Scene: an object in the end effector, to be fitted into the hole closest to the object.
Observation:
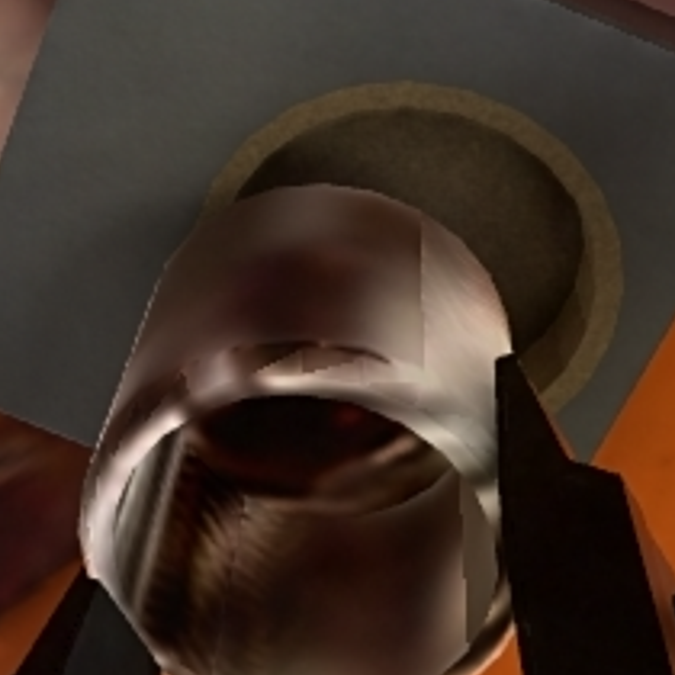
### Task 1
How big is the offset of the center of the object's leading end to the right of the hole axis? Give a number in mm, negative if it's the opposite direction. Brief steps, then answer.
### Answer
Leading end at (325, 349), hole at (402, 282)
Gap along the axis ≈ 2.8 mm
Pushed straight in, it lands at (327, 339)
Its miss has a component of 72.2 px to the left
Scale that way ≈ 6.89 px/mm
Offset = 72.2 / 6.89 = 10.5 mm
Answer: -10.5
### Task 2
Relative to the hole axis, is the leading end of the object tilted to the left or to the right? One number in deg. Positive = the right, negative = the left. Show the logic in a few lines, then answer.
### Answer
Leading end at (325, 349)
30 mm back along its center line: (309, 475)
If it were straight, that would be at (312, 475)
The difference has a component of 3.0 px to the left
At about 8.01 px/mm, that's 3.0 / 8.01 = 0.4 mm
Its rear end leans asin(0.4 / 30) = 1° that way, so its leading end points to the right
Answer: +1
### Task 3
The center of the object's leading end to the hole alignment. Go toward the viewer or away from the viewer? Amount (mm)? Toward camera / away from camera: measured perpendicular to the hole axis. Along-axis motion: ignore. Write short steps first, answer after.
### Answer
Leading end at (325, 349), hole at (402, 282)
Gap along the axis ≈ 2.8 mm
Pushed straight in, it lands at (327, 339)
Its miss has a component of 63.1 px away from the viewer
Scale that way ≈ 6.06 px/mm
Offset = 63.1 / 6.06 = 10.4 mm
Answer: toward, 10.4 mm
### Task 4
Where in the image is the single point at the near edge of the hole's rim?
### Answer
(414, 105)
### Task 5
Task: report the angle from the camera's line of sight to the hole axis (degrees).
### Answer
28 degrees
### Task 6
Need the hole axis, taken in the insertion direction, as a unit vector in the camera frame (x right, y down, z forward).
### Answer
[0.11, -0.33, 0.94]
